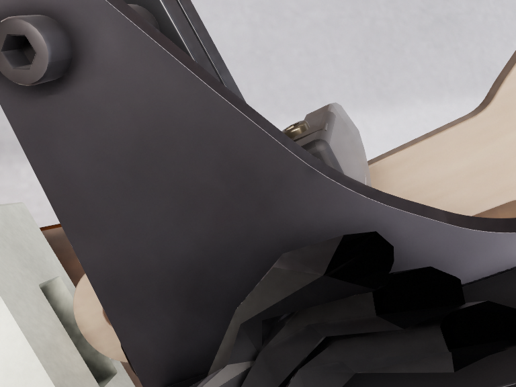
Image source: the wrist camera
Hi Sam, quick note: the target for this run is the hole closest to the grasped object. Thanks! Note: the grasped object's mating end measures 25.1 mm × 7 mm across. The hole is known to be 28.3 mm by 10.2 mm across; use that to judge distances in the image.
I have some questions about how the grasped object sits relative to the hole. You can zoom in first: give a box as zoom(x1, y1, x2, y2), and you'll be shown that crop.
zoom(0, 187, 200, 387)
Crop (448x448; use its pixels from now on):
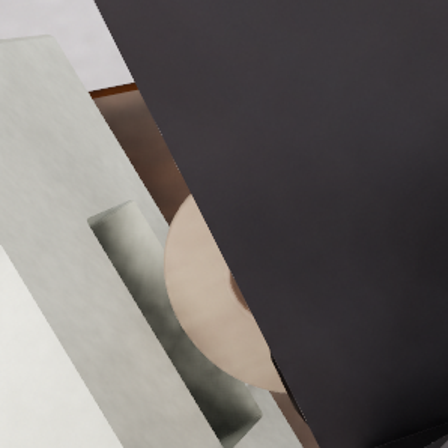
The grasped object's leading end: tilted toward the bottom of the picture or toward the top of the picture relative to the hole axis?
Up
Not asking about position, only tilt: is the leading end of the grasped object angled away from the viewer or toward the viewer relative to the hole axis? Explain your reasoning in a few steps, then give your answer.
Leading end at (194, 308)
10 mm back along its center line: (268, 277)
If it were straight, that would be at (269, 262)
The difference has a component of 6.8 px toward the viewer
At about 4.23 px/mm, that's 6.8 / 4.23 = 1.6 mm
Its rear end leans asin(1.6 / 10) = 9° that way, so its leading end points away from the viewer
So: Away
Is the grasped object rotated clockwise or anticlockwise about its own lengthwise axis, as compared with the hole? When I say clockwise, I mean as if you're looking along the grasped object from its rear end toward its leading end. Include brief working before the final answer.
Across its leading end, its midline runs from (168, 260) to (220, 355)
Matched to the hole, that would run from (171, 258) to (217, 357)
So it's rolled about 5° anticlockwise
So: Anticlockwise
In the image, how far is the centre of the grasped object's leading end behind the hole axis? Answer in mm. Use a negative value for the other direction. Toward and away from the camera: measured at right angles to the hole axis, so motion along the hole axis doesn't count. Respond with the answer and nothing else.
1.7
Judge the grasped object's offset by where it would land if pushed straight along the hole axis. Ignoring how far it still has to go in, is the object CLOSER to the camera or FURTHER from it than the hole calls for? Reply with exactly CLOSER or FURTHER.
FURTHER
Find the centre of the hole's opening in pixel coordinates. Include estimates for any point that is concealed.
(178, 321)
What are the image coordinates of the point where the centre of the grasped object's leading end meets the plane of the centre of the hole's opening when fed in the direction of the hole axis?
(184, 314)
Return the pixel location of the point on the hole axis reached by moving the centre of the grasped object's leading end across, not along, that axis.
(188, 314)
